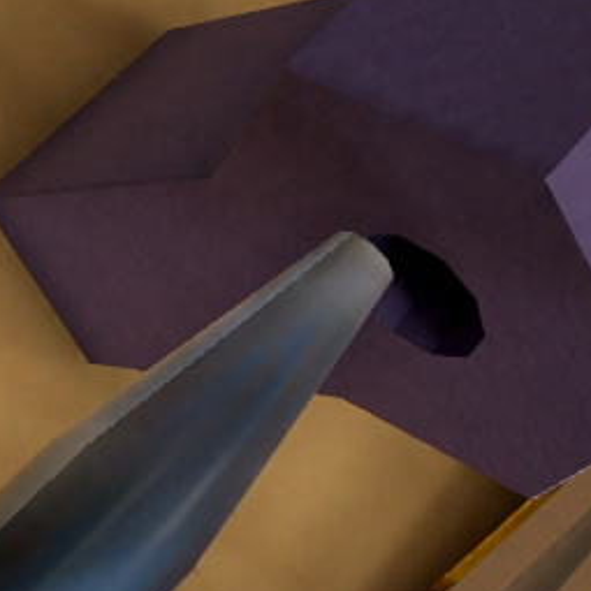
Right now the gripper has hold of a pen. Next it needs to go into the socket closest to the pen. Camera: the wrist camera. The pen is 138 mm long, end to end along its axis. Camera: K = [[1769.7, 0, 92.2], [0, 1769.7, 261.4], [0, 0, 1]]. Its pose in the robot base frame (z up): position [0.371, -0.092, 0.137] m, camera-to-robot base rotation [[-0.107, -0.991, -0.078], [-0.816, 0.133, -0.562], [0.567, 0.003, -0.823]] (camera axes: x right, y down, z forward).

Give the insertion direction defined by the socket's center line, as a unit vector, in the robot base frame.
[0.51, -0.86, 0.00]
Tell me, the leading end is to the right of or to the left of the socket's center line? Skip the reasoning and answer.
left
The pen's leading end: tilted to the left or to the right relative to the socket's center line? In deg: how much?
0°
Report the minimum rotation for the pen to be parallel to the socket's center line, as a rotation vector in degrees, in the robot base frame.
[6, 3, -4]
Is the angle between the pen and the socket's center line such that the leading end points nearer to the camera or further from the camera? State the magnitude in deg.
8° nearer
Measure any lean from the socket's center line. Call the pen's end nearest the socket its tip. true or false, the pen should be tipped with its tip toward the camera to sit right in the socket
false
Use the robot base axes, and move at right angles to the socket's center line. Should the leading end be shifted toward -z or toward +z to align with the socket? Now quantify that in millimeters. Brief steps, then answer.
Move to the right ≈ 3.6 mm, along [-0.73, -0.43, 0.52]
Move further from the camera ≈ 5.8 mm, along [-0.45, -0.27, -0.85]
z: 3.6 × 0.52 + 5.8 × -0.85 = -3.1 mm
Final answer: 3.1 mm -z
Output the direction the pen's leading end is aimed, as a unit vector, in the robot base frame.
[0.56, -0.82, 0.12]
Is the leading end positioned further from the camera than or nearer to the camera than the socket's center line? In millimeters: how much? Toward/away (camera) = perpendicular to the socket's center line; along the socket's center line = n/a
5.8 mm nearer
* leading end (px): (364, 257)
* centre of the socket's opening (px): (415, 296)
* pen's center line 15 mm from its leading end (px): (182, 450)
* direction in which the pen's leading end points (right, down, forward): [0.67, -0.67, 0.32]
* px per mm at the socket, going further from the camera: 9.4
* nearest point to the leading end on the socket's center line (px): (375, 341)
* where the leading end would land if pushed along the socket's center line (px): (406, 211)
